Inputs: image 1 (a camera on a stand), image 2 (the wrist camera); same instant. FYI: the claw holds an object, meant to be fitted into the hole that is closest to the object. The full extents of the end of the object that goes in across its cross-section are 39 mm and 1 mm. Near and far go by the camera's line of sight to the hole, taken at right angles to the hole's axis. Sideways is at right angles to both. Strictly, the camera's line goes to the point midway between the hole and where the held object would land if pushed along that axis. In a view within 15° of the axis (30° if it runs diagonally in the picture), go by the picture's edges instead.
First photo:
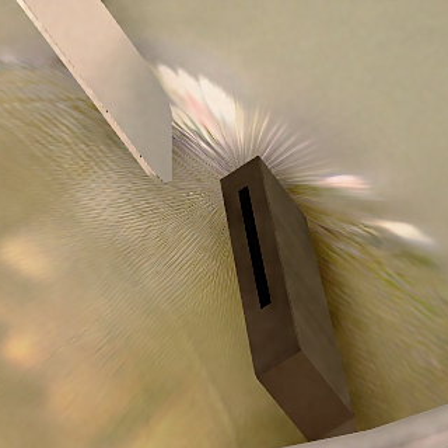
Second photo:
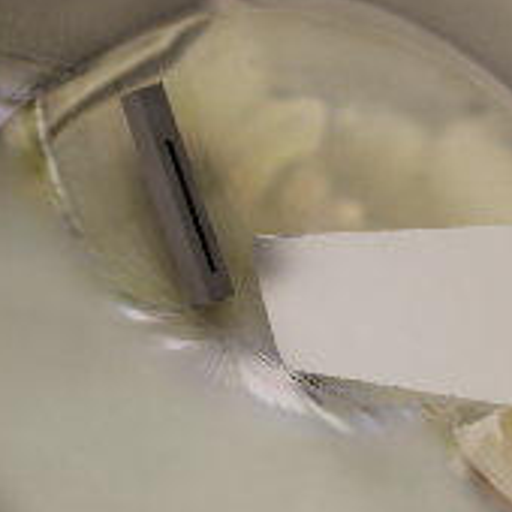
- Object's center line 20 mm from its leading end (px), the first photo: [105, 60]
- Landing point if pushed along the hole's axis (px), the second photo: [253, 302]
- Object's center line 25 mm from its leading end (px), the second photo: [304, 305]
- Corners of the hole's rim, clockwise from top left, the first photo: [238, 191], [247, 185], [270, 302], [260, 309]
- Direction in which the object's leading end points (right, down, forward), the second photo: [-0.44, 0.05, 0.90]
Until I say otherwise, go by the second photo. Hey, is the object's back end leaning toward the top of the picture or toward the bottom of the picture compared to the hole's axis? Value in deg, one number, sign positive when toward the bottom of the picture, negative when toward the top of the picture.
3
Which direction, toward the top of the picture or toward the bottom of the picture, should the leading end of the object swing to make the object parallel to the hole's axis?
Down
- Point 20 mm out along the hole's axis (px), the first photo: [185, 156]
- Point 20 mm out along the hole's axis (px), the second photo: [218, 200]
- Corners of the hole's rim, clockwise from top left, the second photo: [165, 141], [171, 139], [216, 271], [211, 273]
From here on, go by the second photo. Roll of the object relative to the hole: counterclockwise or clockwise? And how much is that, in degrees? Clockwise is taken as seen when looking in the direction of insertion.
Clockwise, 3 degrees
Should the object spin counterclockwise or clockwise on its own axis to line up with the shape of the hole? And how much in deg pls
Counterclockwise, 3 degrees
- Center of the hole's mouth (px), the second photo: [191, 206]
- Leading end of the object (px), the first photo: [170, 148]
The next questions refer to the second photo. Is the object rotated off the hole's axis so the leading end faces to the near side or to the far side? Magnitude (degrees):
Far side, 1 degree
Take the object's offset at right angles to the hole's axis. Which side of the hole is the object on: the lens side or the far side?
the far side
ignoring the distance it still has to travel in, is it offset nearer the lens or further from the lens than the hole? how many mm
further from the lens, 16.1 mm
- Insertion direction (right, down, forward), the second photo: [-0.44, 0.09, 0.89]
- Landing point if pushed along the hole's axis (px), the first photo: [196, 181]
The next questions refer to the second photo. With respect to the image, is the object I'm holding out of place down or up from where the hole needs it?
down
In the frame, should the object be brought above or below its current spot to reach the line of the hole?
Above
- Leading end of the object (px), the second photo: [265, 302]
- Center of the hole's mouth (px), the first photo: [253, 244]
